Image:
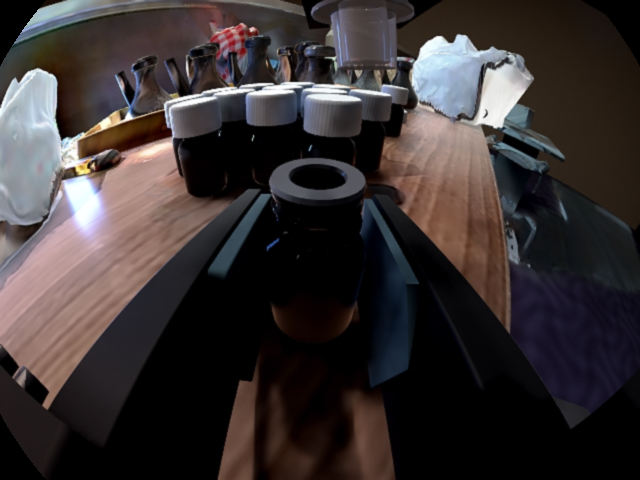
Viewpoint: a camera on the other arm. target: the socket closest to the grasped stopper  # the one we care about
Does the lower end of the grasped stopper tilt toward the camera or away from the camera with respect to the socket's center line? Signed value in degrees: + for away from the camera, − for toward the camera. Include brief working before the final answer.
If it were straight, the grasped stopper would be seen about 90° from end-on
It's seen about 95° from end-on
Its top leans 95 - 90 = 5° away from the camera, so its lower end points toward the camera
Final answer: -5

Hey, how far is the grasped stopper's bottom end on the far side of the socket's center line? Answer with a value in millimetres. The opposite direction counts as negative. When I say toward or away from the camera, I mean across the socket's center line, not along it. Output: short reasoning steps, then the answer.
Lower end at (367, 68), socket at (318, 175)
Gap along the axis ≈ 21.1 mm
Pushed straight in, it lands at (355, 176)
Its miss has a component of 2.7 px away from the camera
Scale that way ≈ 2.16 px/mm
Offset = 2.7 / 2.16 = 1.2 mm
Final answer: +1.2

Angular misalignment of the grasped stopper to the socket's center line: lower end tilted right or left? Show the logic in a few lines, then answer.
Lower end at (367, 68)
10 mm back along its center line: (363, 15)
If it were straight, that would be at (371, 14)
The difference has a component of 8.2 px left
At about 6.12 px/mm, that's 8.2 / 6.12 = 1.3 mm
Its top leans asin(1.3 / 10) = 7° that way, so its lower end points right
Final answer: right

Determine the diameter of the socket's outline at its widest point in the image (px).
56

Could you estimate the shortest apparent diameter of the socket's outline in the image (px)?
24

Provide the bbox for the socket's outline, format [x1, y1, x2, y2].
[290, 164, 346, 188]

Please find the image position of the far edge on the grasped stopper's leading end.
(365, 70)

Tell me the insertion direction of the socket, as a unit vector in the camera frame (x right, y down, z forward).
[-0.05, 0.76, 0.65]

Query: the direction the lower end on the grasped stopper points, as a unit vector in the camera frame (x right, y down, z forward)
[0.08, 0.83, 0.56]

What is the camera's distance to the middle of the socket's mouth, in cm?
4.9 cm

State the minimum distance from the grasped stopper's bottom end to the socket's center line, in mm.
7.3
